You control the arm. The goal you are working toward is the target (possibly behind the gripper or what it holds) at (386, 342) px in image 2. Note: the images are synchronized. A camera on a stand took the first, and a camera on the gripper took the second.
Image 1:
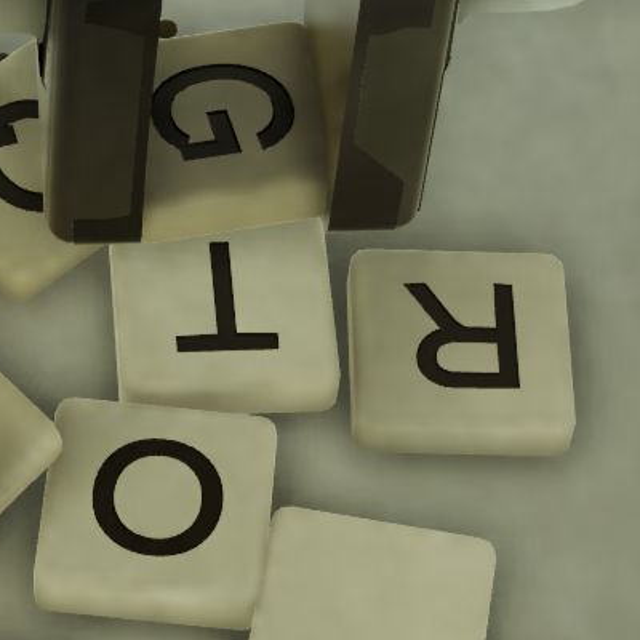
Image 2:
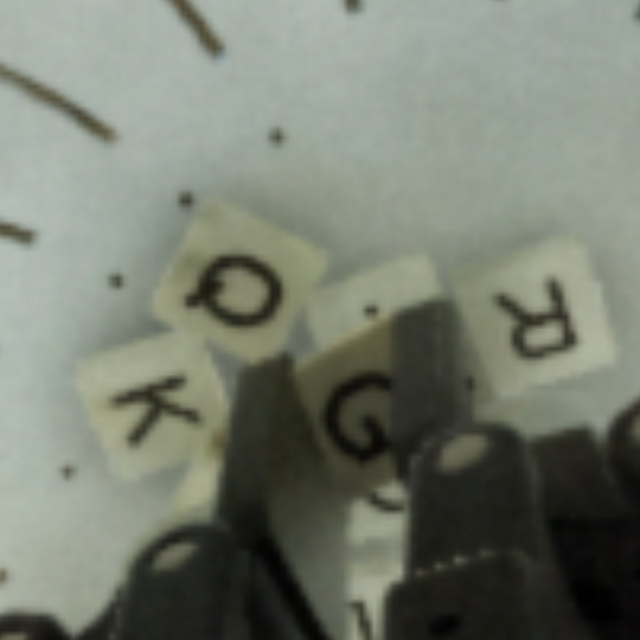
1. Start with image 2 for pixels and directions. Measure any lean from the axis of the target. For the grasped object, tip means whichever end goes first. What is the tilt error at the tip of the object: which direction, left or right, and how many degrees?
Right, 3°
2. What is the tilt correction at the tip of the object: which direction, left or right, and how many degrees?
Left, 3°
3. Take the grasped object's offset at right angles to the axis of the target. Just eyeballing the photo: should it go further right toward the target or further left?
It should go further right.
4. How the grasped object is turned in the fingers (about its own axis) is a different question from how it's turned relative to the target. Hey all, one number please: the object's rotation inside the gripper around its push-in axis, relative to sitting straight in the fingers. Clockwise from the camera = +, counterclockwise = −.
-10°
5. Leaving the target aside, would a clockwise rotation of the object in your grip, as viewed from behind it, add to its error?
No
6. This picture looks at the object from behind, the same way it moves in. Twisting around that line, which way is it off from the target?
Counterclockwise.
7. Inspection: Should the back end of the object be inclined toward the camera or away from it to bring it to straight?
The back end should be inclined 7° away from the camera.
